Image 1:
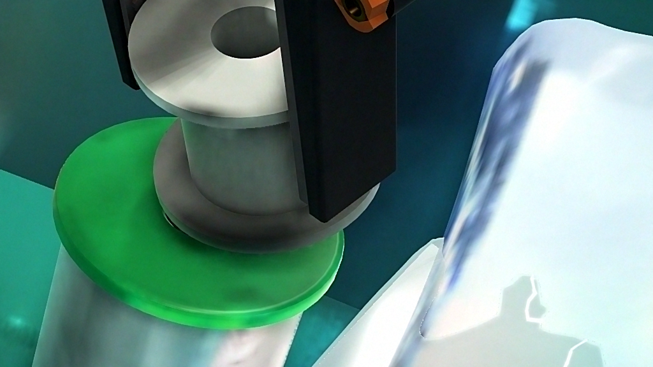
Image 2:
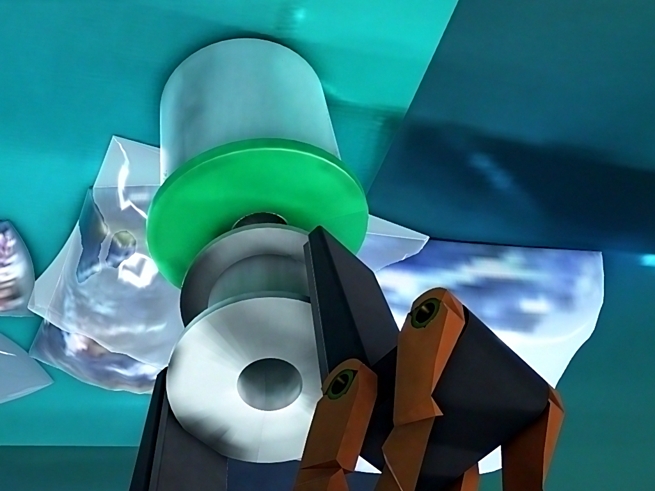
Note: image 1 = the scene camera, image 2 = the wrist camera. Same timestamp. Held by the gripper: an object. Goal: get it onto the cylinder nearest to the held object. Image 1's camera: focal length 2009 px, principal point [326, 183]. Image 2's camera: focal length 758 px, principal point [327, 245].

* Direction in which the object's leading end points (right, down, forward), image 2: [-0.08, -0.45, 0.89]
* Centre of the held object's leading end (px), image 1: [268, 168]
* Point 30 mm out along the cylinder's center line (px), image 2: [273, 314]
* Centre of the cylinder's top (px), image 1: [202, 210]
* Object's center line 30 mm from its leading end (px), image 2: [269, 361]
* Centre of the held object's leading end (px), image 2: [267, 300]
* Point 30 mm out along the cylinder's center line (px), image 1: [231, 106]
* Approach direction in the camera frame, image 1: [-0.25, 0.74, 0.62]
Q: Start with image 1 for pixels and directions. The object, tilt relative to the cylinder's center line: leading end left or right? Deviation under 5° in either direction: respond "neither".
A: Right
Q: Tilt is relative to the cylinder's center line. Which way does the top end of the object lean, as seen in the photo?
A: Left
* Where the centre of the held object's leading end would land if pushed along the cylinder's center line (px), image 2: [261, 262]
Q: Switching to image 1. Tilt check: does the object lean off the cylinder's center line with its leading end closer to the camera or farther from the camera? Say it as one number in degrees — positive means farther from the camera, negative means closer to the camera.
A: +9
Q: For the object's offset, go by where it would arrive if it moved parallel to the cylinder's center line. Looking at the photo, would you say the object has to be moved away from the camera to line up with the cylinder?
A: No
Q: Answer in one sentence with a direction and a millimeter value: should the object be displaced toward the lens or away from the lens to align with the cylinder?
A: It should be displaced 1.8 mm toward the lens.
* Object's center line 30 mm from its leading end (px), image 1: [254, 67]
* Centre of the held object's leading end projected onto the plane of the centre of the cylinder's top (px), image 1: [253, 220]
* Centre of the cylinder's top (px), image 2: [260, 235]
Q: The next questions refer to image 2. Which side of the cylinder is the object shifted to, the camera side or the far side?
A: The far side, 11.4 mm.
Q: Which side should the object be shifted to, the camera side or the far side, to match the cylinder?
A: The camera side, 11.4 mm.
